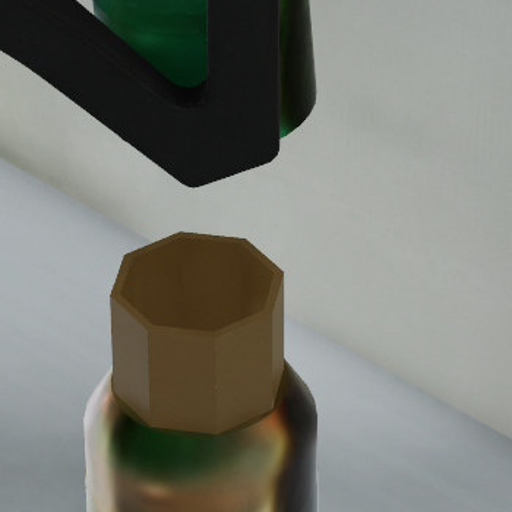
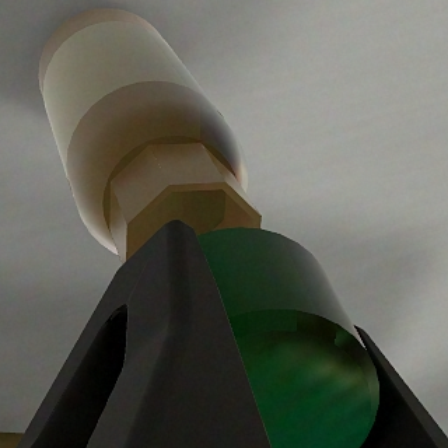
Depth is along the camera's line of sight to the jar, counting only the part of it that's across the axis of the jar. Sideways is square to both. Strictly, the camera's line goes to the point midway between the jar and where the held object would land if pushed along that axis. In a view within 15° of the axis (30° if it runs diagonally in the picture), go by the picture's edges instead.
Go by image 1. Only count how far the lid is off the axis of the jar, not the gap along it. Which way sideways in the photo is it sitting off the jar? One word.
right

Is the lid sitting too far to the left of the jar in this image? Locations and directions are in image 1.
No

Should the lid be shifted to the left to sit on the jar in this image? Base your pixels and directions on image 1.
Yes

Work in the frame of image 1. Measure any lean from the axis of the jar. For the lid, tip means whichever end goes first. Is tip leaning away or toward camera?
toward

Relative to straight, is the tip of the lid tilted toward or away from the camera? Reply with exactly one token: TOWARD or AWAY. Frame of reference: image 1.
TOWARD

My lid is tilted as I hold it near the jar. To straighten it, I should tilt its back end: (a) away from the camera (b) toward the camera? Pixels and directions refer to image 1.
b

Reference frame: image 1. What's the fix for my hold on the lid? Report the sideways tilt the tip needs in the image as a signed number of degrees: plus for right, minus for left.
-3.2°

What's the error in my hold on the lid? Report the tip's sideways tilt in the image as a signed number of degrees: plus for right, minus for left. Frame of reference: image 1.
3.2°

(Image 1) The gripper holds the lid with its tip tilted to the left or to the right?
The tip is tilted to the right.

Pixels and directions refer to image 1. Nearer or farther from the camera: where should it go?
nearer
